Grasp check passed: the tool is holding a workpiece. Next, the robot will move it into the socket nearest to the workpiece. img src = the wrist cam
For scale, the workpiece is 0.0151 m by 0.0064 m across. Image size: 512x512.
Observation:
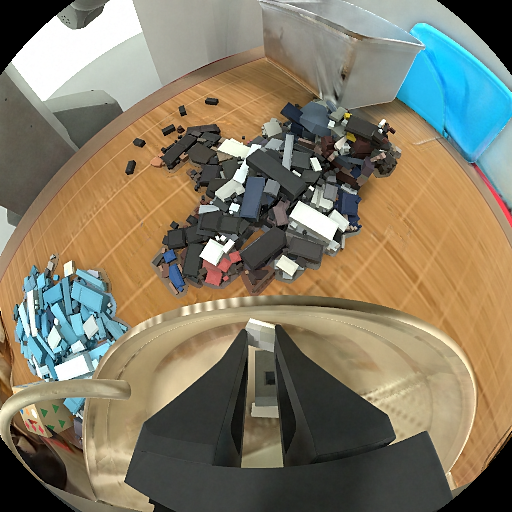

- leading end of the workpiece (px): (262, 344)
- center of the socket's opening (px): (281, 377)
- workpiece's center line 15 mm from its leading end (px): (262, 326)
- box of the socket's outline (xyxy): [265, 370, 297, 384]
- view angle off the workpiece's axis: 35.3 degrees
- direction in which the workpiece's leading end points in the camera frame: [0.02, 0.85, 0.52]
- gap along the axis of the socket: 28.3 mm
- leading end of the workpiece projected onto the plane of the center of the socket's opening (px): (261, 374)

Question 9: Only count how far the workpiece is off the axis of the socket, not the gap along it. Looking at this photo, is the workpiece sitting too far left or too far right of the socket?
It's sitting too far left.

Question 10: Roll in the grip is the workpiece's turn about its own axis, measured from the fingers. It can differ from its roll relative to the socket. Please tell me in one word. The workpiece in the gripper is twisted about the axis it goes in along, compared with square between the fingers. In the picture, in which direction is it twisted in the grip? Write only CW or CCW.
CW

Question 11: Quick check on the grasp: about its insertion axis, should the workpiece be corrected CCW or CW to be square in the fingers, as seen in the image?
CCW

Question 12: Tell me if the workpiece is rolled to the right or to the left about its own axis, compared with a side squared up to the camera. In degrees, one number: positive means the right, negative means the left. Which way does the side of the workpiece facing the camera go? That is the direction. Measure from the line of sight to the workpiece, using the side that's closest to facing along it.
-19.3

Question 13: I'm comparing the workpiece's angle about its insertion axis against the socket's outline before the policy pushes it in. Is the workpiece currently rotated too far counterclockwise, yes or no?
No.

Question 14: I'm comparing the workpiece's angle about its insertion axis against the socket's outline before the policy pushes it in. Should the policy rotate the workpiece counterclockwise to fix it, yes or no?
Yes.

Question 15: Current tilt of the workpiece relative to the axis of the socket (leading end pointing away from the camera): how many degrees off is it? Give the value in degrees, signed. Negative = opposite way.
+9.0

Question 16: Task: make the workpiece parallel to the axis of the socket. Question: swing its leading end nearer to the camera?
yes
